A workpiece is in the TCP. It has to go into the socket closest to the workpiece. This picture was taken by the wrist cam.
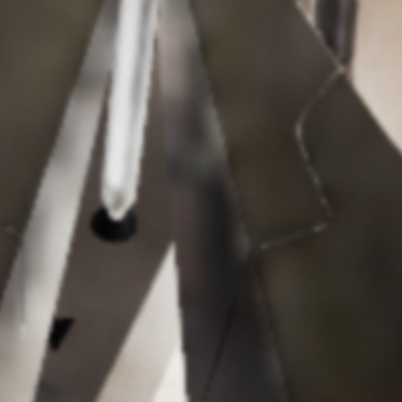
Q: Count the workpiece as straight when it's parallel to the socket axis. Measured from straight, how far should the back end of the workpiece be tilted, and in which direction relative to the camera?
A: 5°, away from the camera

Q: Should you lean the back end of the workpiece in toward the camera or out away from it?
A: away

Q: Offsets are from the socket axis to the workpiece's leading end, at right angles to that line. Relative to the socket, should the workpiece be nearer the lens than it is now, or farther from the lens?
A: Farther

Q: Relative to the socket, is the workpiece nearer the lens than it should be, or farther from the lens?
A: Nearer

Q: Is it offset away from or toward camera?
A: Toward
